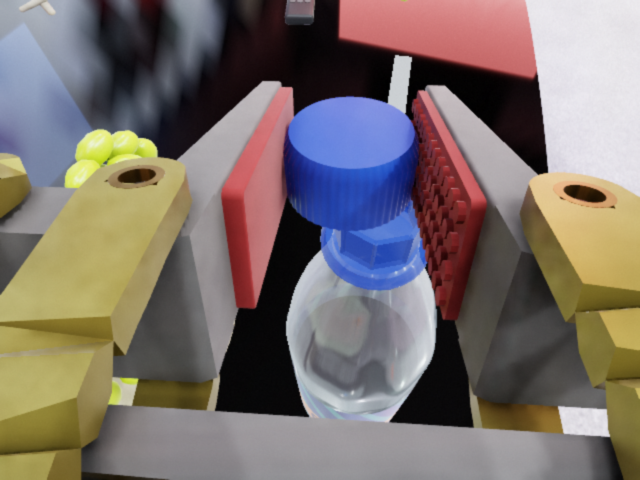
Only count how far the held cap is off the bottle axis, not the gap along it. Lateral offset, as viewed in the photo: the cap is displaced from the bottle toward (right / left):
Left
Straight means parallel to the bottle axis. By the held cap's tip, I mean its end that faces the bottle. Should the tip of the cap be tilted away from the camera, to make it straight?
Yes
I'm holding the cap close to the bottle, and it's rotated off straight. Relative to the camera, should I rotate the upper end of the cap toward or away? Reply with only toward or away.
toward
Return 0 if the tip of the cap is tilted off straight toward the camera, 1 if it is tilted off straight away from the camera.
0
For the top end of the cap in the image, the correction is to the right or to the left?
right
